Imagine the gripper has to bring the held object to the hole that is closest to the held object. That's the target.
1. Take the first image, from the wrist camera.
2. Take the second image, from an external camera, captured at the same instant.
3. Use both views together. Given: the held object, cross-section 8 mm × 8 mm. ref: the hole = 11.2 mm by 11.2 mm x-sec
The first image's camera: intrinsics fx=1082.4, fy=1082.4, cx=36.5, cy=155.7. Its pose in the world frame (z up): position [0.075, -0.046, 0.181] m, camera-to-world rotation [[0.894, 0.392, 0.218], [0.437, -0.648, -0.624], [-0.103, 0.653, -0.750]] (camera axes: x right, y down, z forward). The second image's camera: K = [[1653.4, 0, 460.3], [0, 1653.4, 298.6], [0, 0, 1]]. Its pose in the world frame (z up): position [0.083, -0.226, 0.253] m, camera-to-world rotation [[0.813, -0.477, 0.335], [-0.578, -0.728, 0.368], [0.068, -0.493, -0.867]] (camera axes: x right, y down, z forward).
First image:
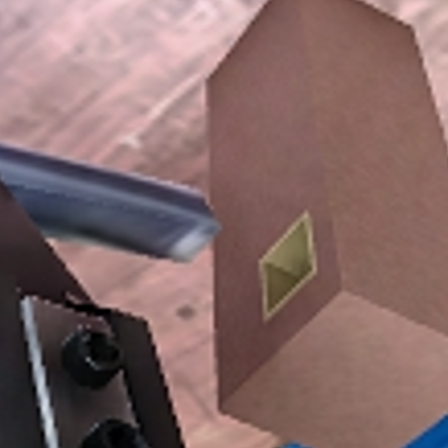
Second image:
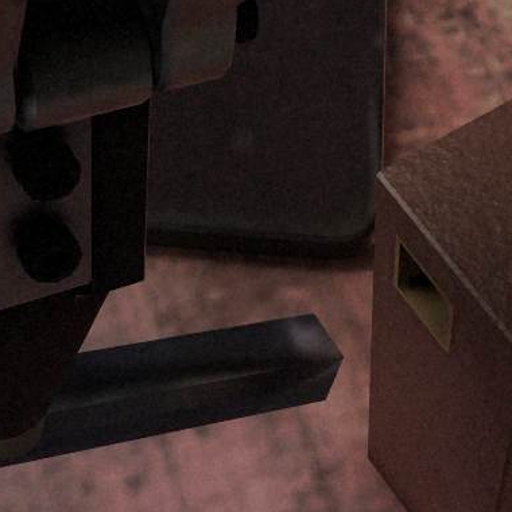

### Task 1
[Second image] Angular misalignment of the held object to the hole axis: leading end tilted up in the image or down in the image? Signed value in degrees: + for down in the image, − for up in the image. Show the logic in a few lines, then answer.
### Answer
Leading end at (320, 356)
30 mm back along its center line: (104, 397)
If it were straight, that would be at (112, 476)
The difference has a component of 71.4 px up in the image
At about 8.37 px/mm, that's 71.4 / 8.37 = 8.5 mm
Its back end leans asin(8.5 / 30) = 16° that way, so its leading end points down in the image
So: 16

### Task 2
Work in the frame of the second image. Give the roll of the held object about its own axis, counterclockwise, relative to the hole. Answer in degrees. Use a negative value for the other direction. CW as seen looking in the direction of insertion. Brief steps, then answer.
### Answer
Across its leading end, its midline runs from (305, 334) to (334, 378)
Matched to the hole, that would run from (306, 332) to (333, 381)
So it's rolled about 7° counterclockwise
So: 7

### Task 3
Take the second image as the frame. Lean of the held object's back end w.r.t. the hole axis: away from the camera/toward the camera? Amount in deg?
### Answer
Toward, 19°

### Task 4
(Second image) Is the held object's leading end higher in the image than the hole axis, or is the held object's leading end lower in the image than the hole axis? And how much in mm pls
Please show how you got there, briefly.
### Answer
Leading end at (320, 356), hole at (422, 295)
Gap along the axis ≈ 16.2 mm
Pushed straight in, it lands at (423, 296)
Its miss has a component of 1.4 px down in the image
Scale that way ≈ 7.62 px/mm
Offset = 1.4 / 7.62 = 0.2 mm
So: Lower, 0.2 mm
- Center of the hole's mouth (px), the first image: (286, 265)
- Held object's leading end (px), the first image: (194, 226)
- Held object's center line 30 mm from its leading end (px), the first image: (35, 193)
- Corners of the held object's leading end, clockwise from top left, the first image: (199, 189), (222, 228), (189, 264), (168, 224)
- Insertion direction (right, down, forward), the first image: [0.89, 0.39, 0.22]
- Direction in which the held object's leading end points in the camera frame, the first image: [0.79, 0.18, 0.58]
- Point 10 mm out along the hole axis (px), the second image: (359, 332)
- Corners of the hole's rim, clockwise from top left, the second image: (399, 242), (449, 305), (445, 347), (397, 286)
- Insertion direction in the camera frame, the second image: [0.81, -0.48, 0.33]
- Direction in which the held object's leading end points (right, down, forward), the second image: [0.79, -0.14, 0.60]
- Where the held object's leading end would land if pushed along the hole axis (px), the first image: (286, 266)
